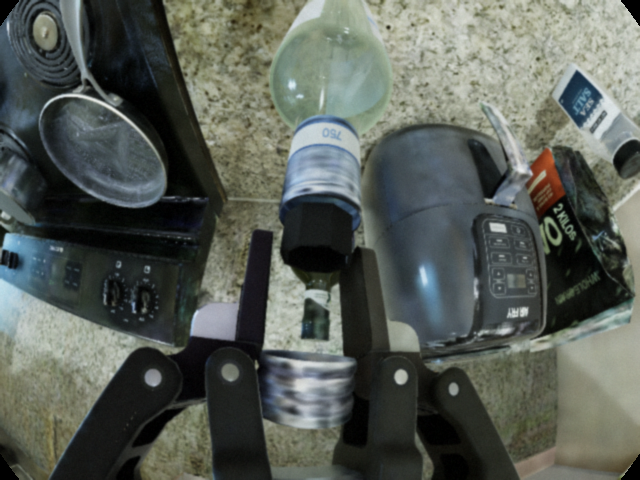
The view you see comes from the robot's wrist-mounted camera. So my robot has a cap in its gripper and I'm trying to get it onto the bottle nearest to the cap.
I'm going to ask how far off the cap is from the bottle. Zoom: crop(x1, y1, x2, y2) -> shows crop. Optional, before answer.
crop(170, 200, 410, 440)
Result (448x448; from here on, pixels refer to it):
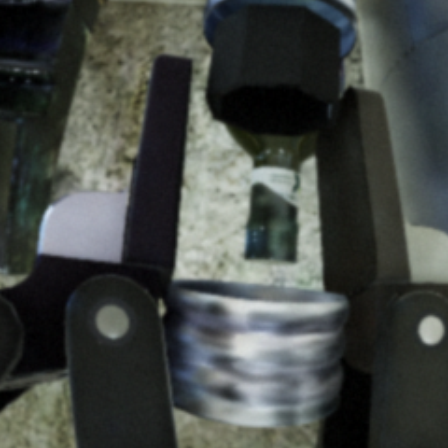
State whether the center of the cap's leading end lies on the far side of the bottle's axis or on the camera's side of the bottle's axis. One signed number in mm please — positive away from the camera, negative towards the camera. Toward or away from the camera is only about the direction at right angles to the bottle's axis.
1.9
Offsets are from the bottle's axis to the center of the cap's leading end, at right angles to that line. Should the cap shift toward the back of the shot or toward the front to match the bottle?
Toward the front
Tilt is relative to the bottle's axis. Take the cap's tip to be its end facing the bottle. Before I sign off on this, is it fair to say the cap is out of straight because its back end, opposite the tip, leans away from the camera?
Yes
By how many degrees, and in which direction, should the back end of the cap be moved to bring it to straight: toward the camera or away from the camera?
8°, toward the camera
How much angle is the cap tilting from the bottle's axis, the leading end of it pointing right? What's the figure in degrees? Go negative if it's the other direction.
1
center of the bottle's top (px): [273, 112]
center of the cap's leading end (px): [256, 290]
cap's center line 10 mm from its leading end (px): [251, 350]
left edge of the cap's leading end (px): [165, 279]
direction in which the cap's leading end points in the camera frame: [0.09, -0.94, 0.34]
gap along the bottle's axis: 30.5 mm
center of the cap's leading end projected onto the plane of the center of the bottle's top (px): [271, 116]
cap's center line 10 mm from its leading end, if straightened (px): [251, 351]
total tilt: 8°
